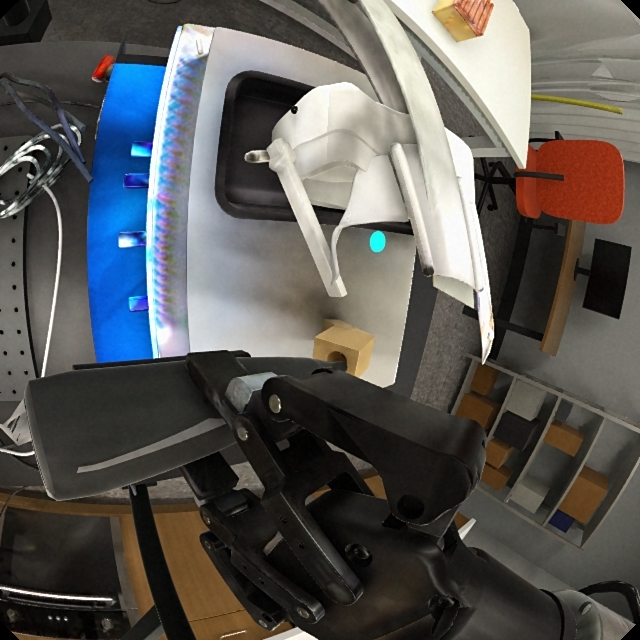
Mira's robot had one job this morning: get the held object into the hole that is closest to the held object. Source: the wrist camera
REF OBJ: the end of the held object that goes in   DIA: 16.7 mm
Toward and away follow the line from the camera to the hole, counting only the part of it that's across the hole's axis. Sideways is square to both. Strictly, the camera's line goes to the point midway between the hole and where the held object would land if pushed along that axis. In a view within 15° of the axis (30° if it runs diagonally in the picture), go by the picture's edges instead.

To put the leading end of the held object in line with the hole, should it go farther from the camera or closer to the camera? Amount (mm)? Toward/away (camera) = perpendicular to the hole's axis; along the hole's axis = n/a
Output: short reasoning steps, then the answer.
Leading end at (342, 367), hole at (337, 361)
Gap along the axis ≈ 6.9 mm
Pushed straight in, it lands at (345, 364)
Its miss has a component of 4.3 px closer to the camera
Scale that way ≈ 1.03 px/mm
Offset = 4.3 / 1.03 = 4.2 mm
Final answer: farther, 4.2 mm
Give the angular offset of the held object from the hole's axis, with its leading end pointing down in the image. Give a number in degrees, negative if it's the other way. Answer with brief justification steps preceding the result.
Leading end at (342, 367)
50 mm back along its center line: (306, 378)
If it were straight, that would be at (313, 393)
The difference has a component of 15.5 px up in the image
At about 1.49 px/mm, that's 15.5 / 1.49 = 10.4 mm
Its tail end leans asin(10.4 / 50) = 12° that way, so its leading end points down in the image
Final answer: 12
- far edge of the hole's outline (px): (330, 367)
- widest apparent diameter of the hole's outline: 22 px
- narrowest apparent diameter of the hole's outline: 18 px
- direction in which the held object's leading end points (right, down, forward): [0.53, -0.02, 0.85]
